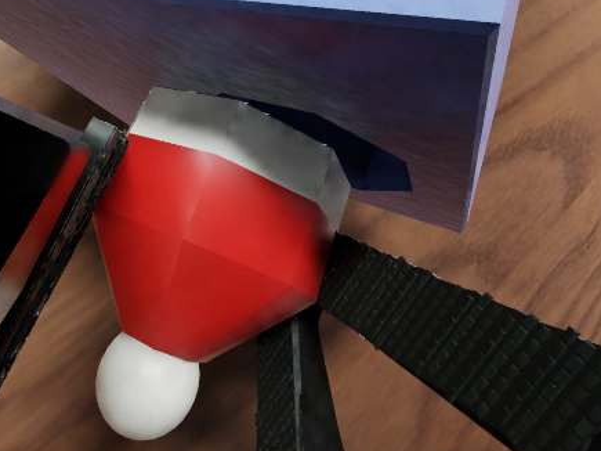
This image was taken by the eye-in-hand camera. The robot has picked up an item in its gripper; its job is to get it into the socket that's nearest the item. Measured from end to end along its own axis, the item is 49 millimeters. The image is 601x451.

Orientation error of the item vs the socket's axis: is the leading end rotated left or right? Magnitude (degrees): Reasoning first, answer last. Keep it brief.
Leading end at (241, 145)
30 mm back along its center line: (177, 305)
If it were straight, that would be at (175, 303)
The difference has a component of 3.5 px right
At about 5.89 px/mm, that's 3.5 / 5.89 = 0.6 mm
Its tail end leans asin(0.6 / 30) = 1° that way, so its leading end points left
Final answer: left, 1°
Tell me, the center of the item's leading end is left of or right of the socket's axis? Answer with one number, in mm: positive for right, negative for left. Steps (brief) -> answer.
Leading end at (241, 145), socket at (301, 148)
Gap along the axis ≈ 4.4 mm
Pushed straight in, it lands at (250, 124)
Its miss has a component of 56.3 px left
Scale that way ≈ 5.14 px/mm
Offset = 56.3 / 5.14 = 11.0 mm
Final answer: -11.0
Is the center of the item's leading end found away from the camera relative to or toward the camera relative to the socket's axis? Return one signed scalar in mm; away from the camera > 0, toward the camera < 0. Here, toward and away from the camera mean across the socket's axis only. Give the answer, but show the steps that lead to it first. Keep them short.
Leading end at (241, 145), socket at (301, 148)
Gap along the axis ≈ 4.4 mm
Pushed straight in, it lands at (250, 124)
Its miss has a component of 3.3 px toward the camera
Scale that way ≈ 1.31 px/mm
Offset = 3.3 / 1.31 = 2.5 mm
Final answer: -2.5
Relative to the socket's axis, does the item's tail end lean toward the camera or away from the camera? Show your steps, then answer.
If it were straight, the item would be seen about 78° from end-on
It's seen about 73° from end-on
Its tail end leans 78 - 73 = 5° toward the camera, so its leading end points away from the camera
Final answer: toward
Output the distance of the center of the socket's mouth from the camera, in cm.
8.7 cm
